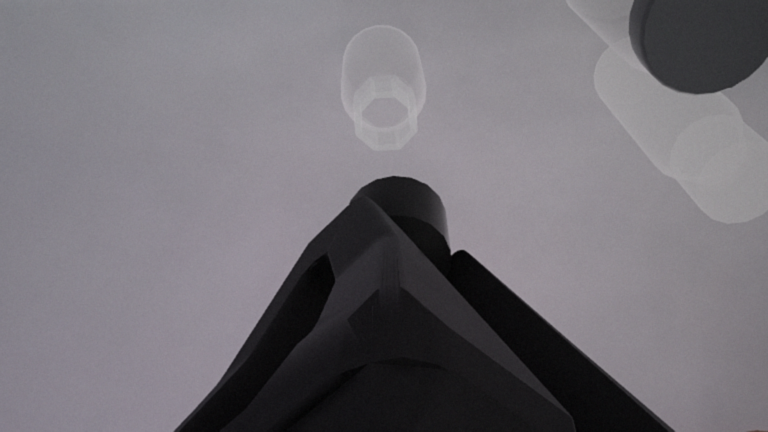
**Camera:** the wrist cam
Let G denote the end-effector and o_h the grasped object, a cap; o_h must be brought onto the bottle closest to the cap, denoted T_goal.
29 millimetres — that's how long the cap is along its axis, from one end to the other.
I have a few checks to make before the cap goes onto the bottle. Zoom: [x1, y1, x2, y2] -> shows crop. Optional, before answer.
[270, 50, 520, 300]
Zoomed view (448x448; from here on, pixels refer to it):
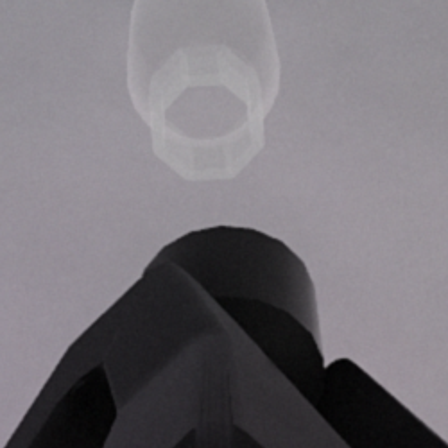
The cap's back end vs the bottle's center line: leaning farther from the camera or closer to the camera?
Farther
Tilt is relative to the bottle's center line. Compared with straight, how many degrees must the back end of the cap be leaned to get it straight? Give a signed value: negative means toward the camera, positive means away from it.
-6°
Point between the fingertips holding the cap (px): [218, 359]
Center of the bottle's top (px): [208, 128]
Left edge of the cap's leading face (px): [135, 309]
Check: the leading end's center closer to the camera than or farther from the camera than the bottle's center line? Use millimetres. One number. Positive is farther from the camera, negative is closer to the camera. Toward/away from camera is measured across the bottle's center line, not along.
8.1
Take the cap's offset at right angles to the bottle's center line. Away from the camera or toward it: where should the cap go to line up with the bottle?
Toward it
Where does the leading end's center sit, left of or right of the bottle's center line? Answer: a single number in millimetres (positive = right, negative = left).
0.5
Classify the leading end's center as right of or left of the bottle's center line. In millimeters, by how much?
0.5 mm right
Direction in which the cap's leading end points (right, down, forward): [-0.01, -0.54, 0.84]
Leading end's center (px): [225, 303]
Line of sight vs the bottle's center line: 21°
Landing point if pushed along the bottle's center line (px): [216, 192]
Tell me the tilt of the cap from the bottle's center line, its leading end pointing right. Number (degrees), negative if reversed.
1
